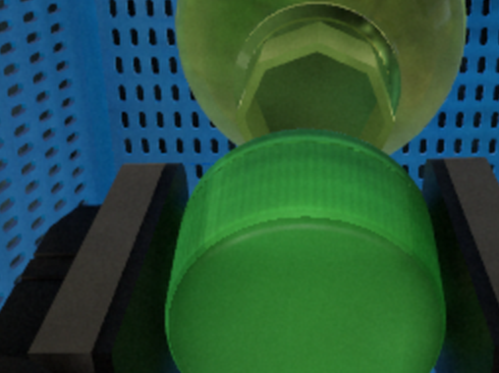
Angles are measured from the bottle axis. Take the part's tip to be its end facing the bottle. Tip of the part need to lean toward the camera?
No
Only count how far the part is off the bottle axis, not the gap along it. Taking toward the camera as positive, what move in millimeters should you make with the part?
4.6 mm
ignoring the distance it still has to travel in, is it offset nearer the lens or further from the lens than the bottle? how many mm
further from the lens, 4.6 mm
